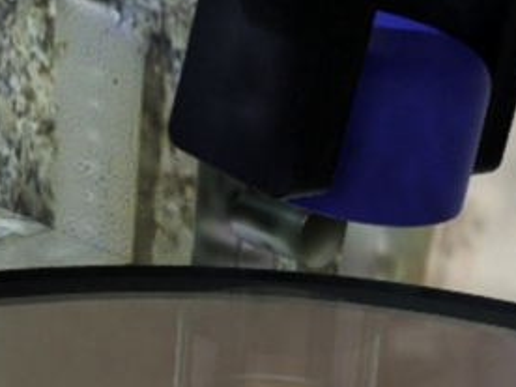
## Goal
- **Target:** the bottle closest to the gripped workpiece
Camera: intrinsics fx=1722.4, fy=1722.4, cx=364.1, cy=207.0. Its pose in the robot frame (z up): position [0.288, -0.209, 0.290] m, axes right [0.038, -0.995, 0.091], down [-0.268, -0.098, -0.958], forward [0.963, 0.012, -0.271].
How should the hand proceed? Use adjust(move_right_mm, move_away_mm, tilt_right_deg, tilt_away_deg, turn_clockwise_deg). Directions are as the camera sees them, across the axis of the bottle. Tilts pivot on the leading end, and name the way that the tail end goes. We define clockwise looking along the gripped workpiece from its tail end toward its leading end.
adjust(-6.6, -9.5, -8, 4, 0)
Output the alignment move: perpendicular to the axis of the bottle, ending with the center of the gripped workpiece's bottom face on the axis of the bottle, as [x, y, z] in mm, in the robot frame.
[-9.7, 6.2, 0.0]
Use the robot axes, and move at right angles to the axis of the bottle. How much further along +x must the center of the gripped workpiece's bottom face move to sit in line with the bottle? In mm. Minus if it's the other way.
-10
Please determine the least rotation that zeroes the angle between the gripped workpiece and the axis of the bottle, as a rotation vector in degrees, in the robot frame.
[-8, 3, 0]
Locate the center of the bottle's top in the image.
(279, 319)
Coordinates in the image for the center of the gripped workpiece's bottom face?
(344, 180)
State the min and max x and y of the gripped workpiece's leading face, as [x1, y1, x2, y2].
[224, 136, 461, 229]
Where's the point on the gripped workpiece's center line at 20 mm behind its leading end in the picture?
(379, 32)
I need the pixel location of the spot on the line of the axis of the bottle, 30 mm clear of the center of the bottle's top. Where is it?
(299, 86)
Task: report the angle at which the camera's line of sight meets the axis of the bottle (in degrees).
70 deg
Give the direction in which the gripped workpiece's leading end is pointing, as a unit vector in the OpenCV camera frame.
[-0.22, 0.92, 0.32]
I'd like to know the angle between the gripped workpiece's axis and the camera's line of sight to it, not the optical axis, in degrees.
72 deg
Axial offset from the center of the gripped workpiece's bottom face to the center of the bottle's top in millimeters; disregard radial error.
16 mm
